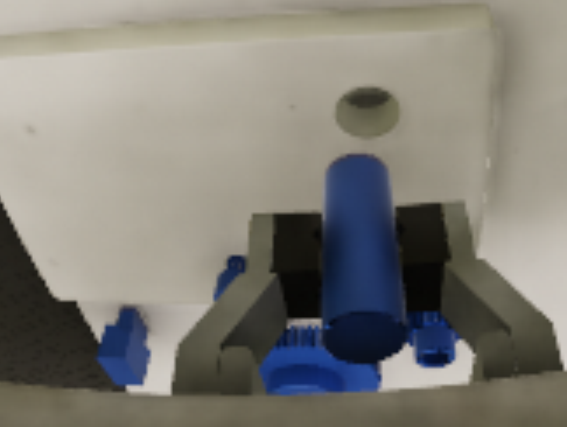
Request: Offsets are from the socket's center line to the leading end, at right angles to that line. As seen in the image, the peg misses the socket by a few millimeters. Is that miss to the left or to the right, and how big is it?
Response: To the left, 3.0 mm
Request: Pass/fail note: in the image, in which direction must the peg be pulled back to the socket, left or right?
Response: Right
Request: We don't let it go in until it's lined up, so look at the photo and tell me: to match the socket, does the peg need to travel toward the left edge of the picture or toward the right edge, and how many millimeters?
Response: Toward the right edge, 3.0 mm
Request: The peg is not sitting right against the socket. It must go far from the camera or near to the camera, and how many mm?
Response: Near to the camera, by 4.5 mm.
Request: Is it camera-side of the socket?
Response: No.
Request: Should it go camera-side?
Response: Yes.
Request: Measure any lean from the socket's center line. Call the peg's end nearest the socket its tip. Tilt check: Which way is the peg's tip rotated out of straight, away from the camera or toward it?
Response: The tip is rotated 6° away from the camera.
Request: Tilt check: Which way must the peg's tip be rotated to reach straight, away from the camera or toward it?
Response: The tip must be rotated 6° toward the camera.
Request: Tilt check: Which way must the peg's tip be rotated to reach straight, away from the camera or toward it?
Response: The tip must be rotated 6° toward the camera.
